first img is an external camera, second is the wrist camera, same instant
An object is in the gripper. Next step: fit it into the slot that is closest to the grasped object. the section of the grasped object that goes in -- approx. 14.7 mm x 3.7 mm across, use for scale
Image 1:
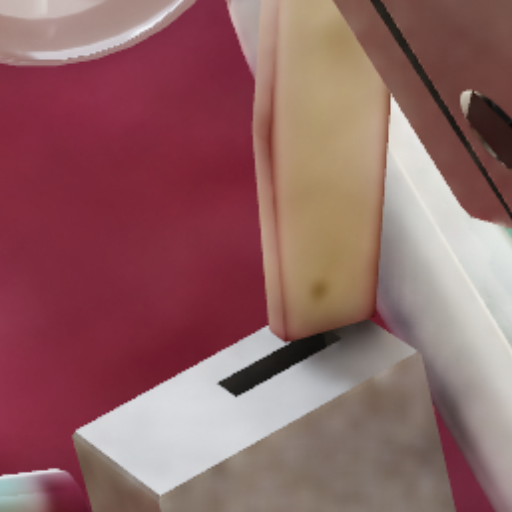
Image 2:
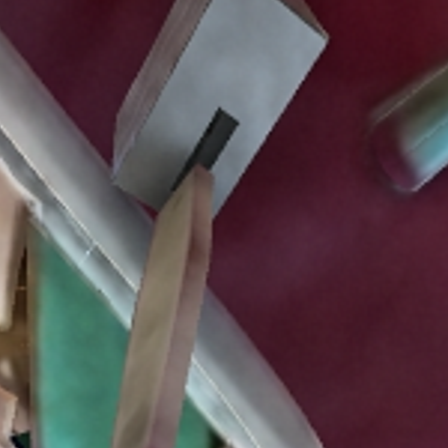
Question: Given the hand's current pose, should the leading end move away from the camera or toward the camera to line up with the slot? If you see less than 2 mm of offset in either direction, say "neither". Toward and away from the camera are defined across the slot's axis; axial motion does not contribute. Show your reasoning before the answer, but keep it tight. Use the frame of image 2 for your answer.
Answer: Image 2: leading end at (184, 194), slot at (204, 156)
Image 1: leading end at (322, 325), slot at (279, 360)
Let g be the gap along the axis, d the offset away from image 2's camera, and s the offset to the right in image 2
s ≈ -4.2 mm
In image 2 it looks 5.2 mm out along the axis: 0.3 g + 0.95 d + 0.04 s = 5.2
In image 1 it looks 2.9 mm out along the axis: 0.83 g + 0.51 d + 0.21 s = 2.9
Solving: g = 1.3 mm, d = 5.2 mm
Answer: Toward

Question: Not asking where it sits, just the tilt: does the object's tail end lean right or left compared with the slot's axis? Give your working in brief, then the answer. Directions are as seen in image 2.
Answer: Leading end at (184, 194)
50 mm back along its center line: (150, 391)
If it were straight, that would be at (197, 332)
The difference has a component of 57.3 px left
At about 7.09 px/mm, that's 57.3 / 7.09 = 8.1 mm
Its tail end leans asin(8.1 / 50) = 9° that way, so its leading end points right
Answer: Left

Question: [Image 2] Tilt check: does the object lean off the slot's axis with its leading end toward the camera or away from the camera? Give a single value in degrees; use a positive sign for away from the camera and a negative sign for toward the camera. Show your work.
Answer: Leading end at (184, 194)
50 mm back along its center line: (150, 391)
If it were straight, that would be at (197, 332)
The difference has a component of 57.4 px away from the camera
At about 6.42 px/mm, that's 57.4 / 6.42 = 8.9 mm
Its tail end leans asin(8.9 / 50) = 10° that way, so its leading end points toward the camera
Answer: -10

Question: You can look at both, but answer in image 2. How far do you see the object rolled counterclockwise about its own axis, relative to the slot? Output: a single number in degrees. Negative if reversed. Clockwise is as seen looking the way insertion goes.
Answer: -3
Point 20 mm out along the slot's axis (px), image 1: (245, 221)
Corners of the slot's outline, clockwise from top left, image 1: (216, 383), (321, 325), (342, 338), (236, 397)
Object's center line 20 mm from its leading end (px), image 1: (324, 172)
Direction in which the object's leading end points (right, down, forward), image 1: [0.00, 0.92, 0.40]
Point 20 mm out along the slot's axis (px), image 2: (210, 199)
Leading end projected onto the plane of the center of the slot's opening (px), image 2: (184, 192)
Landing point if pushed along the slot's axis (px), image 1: (324, 334)

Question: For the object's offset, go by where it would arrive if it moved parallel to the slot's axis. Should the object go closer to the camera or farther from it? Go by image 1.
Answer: Closer

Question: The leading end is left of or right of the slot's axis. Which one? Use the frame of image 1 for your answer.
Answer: Right

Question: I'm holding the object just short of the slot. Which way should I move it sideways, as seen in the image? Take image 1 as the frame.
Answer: Left.
